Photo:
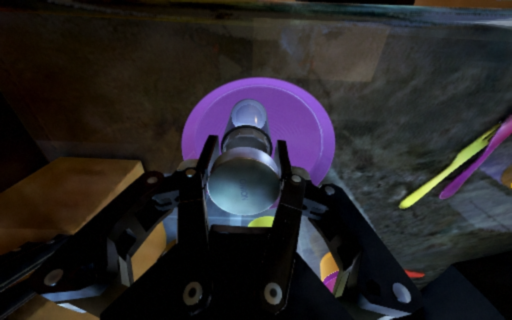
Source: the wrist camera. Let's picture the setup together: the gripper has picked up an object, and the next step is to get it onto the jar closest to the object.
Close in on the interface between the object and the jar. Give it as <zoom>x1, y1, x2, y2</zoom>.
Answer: <zoom>210, 120, 320, 230</zoom>
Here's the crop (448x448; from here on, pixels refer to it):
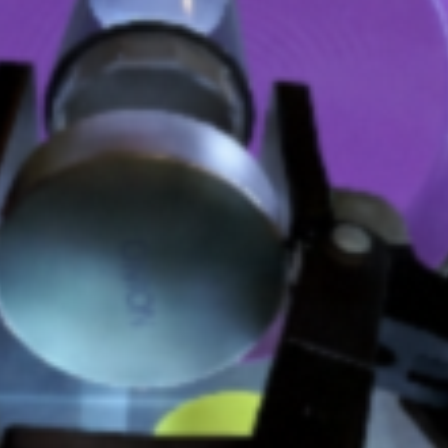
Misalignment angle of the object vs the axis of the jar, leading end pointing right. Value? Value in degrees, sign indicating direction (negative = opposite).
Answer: 0.3
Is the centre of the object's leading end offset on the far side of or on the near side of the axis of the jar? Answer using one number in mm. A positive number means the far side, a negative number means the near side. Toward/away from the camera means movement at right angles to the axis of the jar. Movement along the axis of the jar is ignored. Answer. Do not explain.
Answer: -2
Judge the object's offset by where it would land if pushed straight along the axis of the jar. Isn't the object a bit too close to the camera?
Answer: Yes
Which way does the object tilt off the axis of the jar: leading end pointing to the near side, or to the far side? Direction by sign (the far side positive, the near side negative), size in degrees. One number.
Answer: 3.1
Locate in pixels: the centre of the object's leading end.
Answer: (142, 232)
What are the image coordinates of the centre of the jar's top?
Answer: (147, 146)
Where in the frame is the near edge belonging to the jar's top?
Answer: (153, 58)
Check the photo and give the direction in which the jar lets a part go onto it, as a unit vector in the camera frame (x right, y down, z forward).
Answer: [-0.01, -0.55, 0.84]
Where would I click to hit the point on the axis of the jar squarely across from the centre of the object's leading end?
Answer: (140, 243)
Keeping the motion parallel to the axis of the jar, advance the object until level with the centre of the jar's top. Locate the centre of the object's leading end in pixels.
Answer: (148, 136)
